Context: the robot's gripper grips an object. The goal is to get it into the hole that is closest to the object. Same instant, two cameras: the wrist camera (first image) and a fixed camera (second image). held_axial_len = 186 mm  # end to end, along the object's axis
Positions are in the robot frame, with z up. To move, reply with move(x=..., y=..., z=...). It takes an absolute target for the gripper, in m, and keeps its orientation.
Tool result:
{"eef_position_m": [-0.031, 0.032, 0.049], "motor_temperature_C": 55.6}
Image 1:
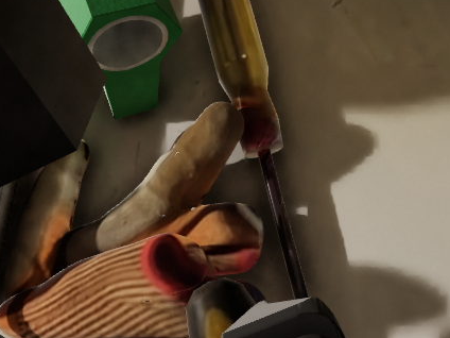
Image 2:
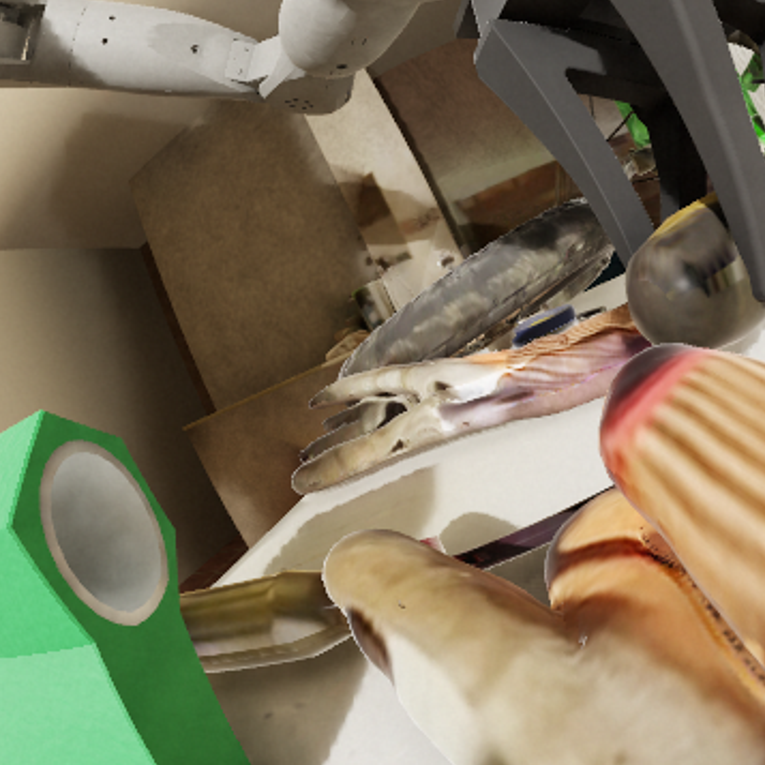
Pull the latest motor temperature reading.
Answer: 55.6 C
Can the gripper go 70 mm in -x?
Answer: move(x=-0.101, y=0.032, z=0.049)
